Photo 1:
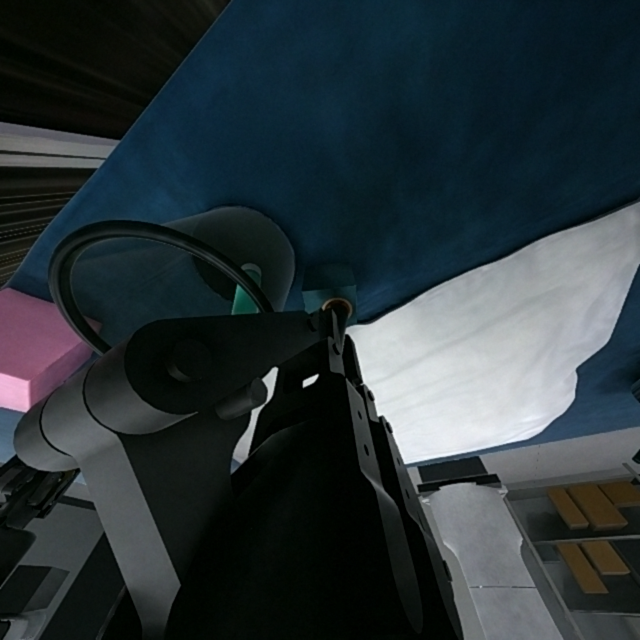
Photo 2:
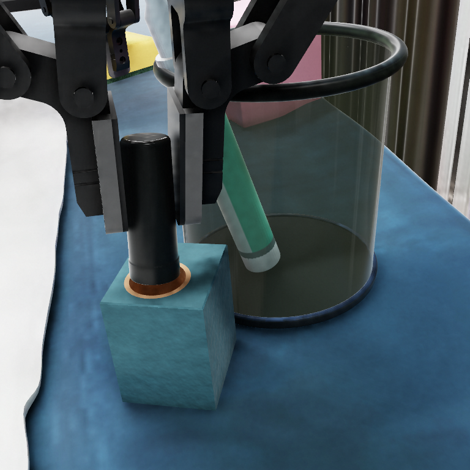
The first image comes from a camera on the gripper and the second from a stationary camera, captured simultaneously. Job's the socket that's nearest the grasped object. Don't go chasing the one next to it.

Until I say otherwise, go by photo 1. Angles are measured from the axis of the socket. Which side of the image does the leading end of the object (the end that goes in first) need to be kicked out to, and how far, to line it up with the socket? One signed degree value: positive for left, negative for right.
10°
